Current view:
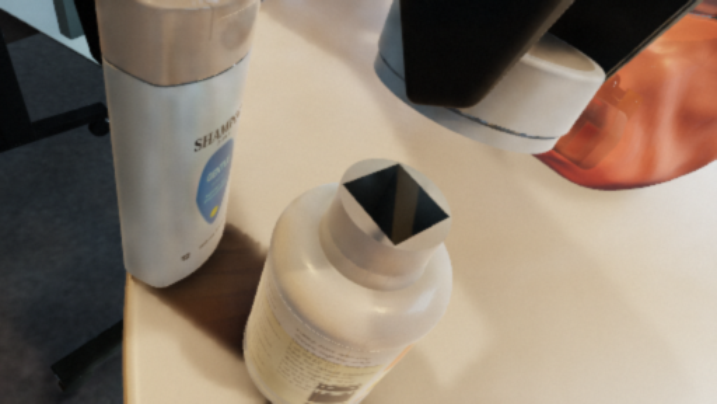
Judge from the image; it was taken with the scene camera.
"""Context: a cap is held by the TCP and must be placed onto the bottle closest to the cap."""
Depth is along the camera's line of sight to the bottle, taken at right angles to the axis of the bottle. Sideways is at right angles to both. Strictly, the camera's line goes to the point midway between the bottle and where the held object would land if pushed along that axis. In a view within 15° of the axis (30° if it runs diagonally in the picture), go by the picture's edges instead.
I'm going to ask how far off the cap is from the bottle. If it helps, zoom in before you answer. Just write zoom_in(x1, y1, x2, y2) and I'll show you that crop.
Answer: zoom_in(310, 0, 690, 380)
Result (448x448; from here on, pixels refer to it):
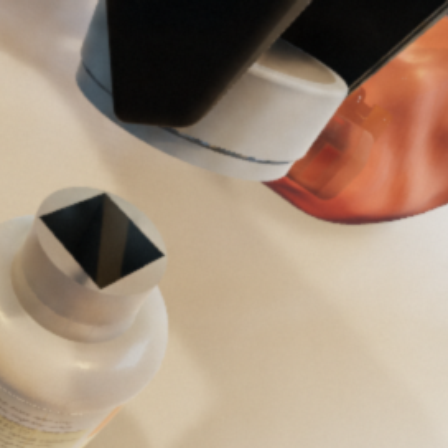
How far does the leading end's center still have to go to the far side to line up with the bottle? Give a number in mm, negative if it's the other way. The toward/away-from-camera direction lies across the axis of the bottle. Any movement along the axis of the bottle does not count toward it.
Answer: 2.5
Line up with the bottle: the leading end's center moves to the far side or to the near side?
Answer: far side
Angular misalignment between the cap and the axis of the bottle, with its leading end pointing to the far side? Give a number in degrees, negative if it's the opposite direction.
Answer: -10
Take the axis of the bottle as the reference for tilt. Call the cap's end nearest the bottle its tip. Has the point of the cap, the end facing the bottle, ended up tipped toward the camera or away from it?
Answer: Toward the camera
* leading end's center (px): (182, 114)
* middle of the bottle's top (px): (103, 236)
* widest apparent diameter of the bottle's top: 143 px
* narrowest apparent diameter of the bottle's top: 96 px
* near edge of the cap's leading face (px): (160, 150)
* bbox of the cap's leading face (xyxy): [76, 61, 288, 180]
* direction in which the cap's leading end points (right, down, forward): [-0.33, 0.76, 0.57]
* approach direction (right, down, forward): [-0.31, 0.64, 0.70]
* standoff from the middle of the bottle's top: 34.8 mm
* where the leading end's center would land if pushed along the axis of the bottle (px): (104, 246)
